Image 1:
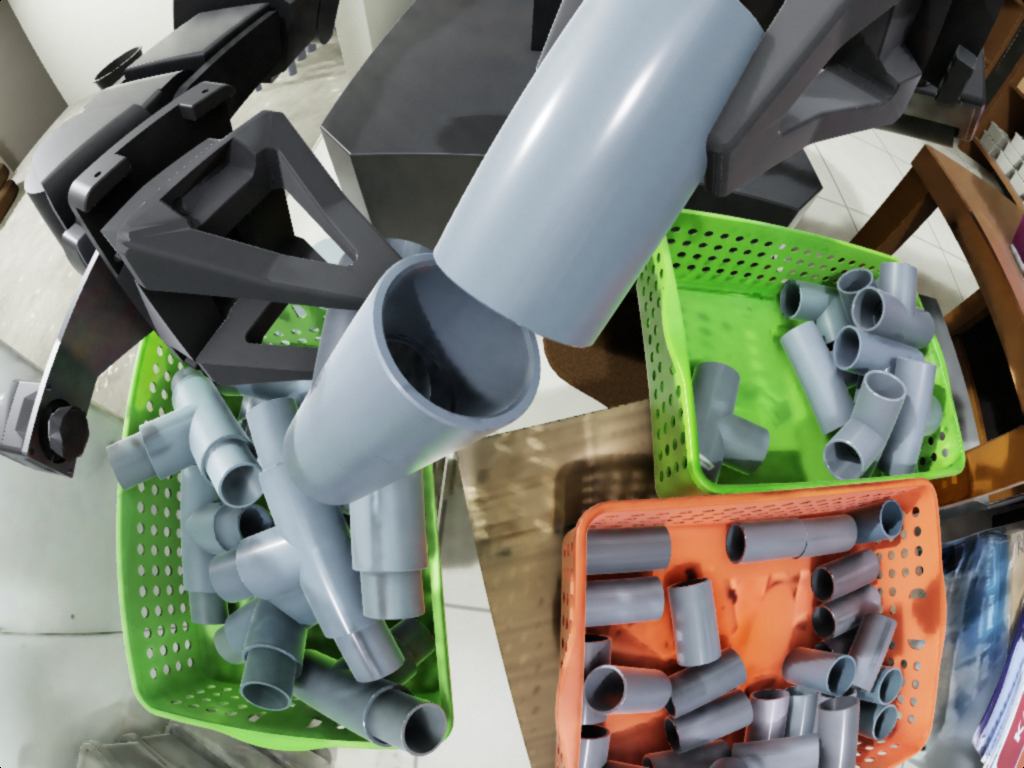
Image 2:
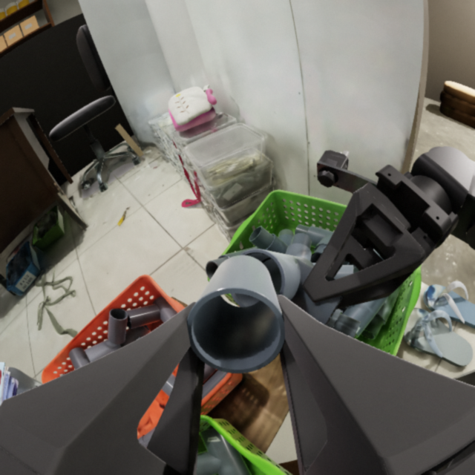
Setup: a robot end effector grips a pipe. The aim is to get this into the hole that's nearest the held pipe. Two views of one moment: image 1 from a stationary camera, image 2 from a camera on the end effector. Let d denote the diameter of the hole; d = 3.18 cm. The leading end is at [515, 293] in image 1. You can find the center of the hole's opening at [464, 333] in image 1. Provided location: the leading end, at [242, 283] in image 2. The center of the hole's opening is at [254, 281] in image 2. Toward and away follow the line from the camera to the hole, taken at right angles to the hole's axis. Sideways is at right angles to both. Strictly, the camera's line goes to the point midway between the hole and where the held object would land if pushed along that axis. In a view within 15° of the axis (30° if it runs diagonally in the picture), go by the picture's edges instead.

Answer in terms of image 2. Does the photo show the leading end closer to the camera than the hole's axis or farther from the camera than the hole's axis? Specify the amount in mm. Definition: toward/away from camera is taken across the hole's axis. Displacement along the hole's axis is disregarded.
0 mm
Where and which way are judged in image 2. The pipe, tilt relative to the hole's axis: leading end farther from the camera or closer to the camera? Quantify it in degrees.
Farther, 25.7°
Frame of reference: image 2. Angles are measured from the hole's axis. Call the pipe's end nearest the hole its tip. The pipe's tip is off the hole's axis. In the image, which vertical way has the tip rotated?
Up
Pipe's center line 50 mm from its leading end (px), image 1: [670, 45]
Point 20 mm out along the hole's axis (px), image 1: [530, 277]
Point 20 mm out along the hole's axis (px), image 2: [237, 282]
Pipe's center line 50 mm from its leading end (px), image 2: [236, 325]
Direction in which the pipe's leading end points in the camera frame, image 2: [0.06, -0.09, 0.99]
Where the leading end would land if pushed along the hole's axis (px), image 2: [254, 282]
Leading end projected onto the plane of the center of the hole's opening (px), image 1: [468, 333]
